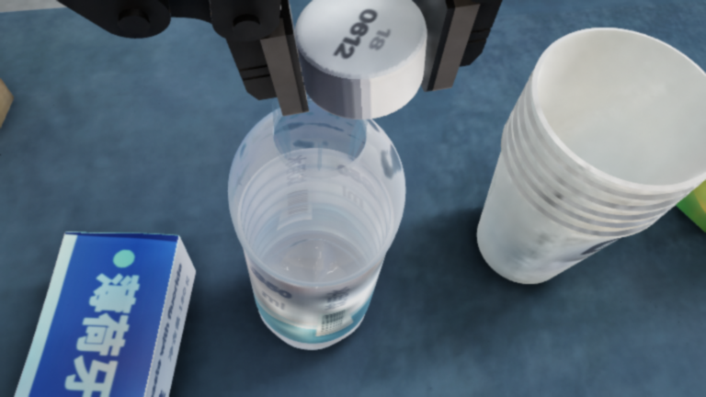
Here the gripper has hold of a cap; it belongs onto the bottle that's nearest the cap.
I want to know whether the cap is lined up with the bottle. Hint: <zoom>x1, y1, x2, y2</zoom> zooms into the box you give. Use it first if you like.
<zoom>210, 0, 460, 250</zoom>
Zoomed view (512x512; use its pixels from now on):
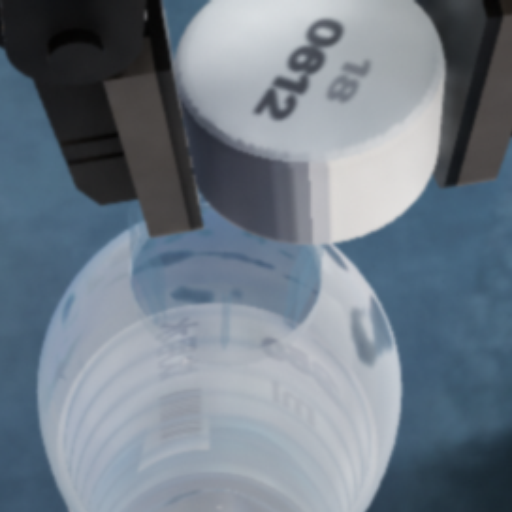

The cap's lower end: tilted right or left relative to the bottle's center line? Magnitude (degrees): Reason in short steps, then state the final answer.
Lower end at [312, 151]
10 mm back along its center line: [309, 92]
If it were straight, that would be at [320, 94]
The difference has a component of 10.4 px left
At about 8.65 px/mm, that's 10.4 / 8.65 = 1.2 mm
Its tail end leans asin(1.2 / 10) = 7° that way, so its lower end points right
Answer: Right, 7°

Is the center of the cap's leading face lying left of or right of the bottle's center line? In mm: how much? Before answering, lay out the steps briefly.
Lower end at [312, 151], bottle at [229, 213]
Gap along the axis ≈ 7.3 mm
Pushed straight on, it lands at [307, 188]
Its miss has a component of 75.7 px right
Scale that way ≈ 7.87 px/mm
Offset = 75.7 / 7.87 = 9.6 mm
Answer: Right, 9.6 mm

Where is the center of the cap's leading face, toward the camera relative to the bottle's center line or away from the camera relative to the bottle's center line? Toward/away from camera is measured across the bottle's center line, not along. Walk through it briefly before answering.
Lower end at [312, 151], bottle at [229, 213]
Gap along the axis ≈ 7.3 mm
Pushed straight on, it lands at [307, 188]
Its miss has a component of 32.6 px away from the camera
Scale that way ≈ 6.31 px/mm
Offset = 32.6 / 6.31 = 5.2 mm
Answer: Away
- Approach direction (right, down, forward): [-0.07, 0.47, 0.88]
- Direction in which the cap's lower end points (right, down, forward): [0.04, 0.50, 0.87]
